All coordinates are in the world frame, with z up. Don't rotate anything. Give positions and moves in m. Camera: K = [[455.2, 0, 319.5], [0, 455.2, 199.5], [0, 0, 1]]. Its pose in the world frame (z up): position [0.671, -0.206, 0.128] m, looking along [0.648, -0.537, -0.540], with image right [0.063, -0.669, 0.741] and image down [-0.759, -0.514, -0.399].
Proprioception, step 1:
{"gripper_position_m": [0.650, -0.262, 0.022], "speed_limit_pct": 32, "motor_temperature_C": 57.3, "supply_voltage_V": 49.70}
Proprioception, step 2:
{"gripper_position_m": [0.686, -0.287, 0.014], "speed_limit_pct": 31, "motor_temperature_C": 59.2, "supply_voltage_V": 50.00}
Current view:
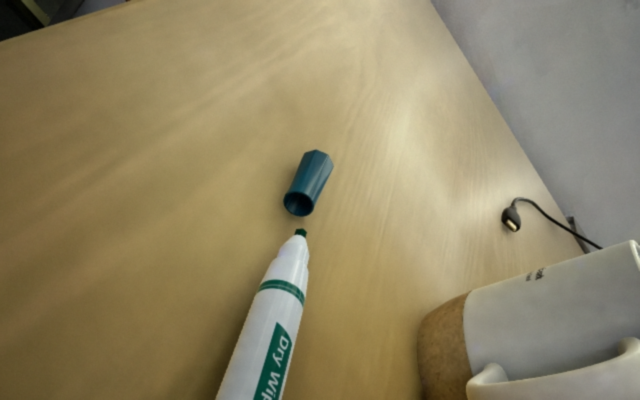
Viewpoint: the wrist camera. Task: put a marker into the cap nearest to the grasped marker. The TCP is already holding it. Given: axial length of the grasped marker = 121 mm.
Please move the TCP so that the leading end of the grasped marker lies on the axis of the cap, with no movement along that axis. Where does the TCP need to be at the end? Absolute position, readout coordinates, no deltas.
[0.687, -0.282, 0.011]

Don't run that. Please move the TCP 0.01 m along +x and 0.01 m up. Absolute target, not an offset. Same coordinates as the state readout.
[0.696, -0.287, 0.024]

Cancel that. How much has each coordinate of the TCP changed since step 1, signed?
[0.036, -0.025, -0.008]
